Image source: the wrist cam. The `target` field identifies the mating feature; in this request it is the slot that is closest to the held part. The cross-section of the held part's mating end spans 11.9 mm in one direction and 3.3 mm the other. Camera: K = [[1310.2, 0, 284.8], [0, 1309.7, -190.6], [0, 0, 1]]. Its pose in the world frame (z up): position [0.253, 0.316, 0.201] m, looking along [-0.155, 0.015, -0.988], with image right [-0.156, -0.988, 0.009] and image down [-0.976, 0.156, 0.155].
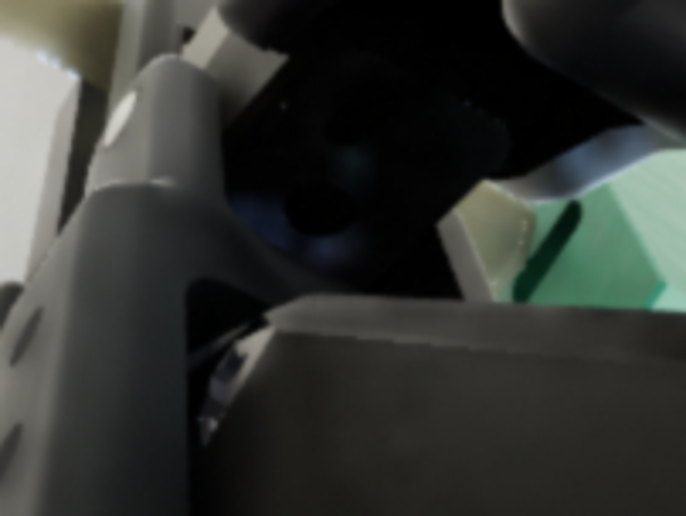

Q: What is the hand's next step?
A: Swing the held part's back end 6.6° further from the camera, pivoting on its leading end. Twist it 12.1° clockwise, as seen from its back end. Move the held part 2.0 mm toward the top of the picture and 1.9 mm nearer to the camera. Then guide it straight in.

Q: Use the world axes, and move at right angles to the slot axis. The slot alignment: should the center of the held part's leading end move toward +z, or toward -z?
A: +z

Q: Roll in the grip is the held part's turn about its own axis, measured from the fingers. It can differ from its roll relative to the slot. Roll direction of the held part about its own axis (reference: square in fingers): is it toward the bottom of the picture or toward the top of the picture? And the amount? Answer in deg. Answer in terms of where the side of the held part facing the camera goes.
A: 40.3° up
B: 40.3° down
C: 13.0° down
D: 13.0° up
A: D

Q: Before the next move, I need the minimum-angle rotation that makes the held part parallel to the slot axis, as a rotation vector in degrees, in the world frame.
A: [-5, 4, 2]

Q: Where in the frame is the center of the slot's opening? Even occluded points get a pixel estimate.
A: [546, 253]

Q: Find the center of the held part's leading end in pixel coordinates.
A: [523, 260]

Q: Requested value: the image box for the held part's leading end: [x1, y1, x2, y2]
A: [499, 220, 547, 301]

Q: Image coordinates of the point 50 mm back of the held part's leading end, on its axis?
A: [144, 48]

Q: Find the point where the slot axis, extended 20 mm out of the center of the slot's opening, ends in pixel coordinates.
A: [394, 167]

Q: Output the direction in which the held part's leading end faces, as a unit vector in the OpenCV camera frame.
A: [0.83, 0.52, 0.20]

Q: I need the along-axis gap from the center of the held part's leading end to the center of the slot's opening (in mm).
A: 1.3 mm

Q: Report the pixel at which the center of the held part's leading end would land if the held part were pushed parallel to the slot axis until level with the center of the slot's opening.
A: [532, 266]
